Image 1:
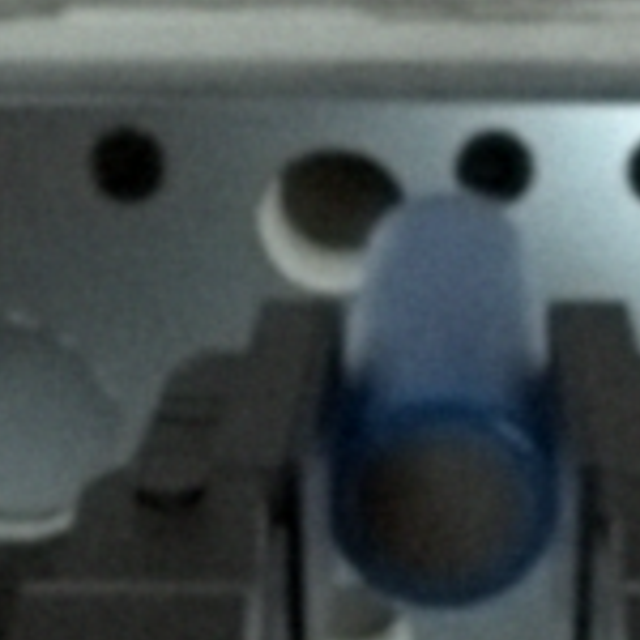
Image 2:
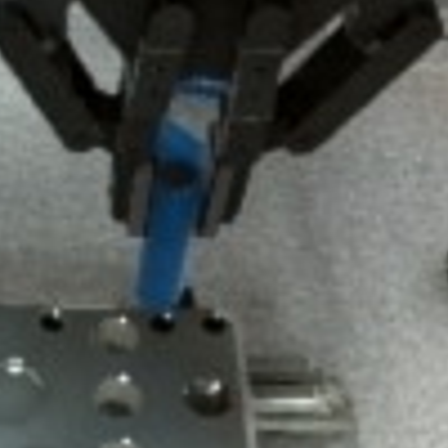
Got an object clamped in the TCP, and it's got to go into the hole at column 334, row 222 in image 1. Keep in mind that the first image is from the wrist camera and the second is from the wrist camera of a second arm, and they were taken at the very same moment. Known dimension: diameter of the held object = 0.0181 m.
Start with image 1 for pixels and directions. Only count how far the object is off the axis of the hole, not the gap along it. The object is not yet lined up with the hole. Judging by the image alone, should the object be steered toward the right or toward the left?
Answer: Toward the left
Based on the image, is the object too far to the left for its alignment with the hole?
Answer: No
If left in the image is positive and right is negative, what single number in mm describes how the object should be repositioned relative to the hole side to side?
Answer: +14 mm
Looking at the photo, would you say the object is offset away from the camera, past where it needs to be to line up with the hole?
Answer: No
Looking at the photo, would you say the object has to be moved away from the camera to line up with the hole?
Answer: Yes
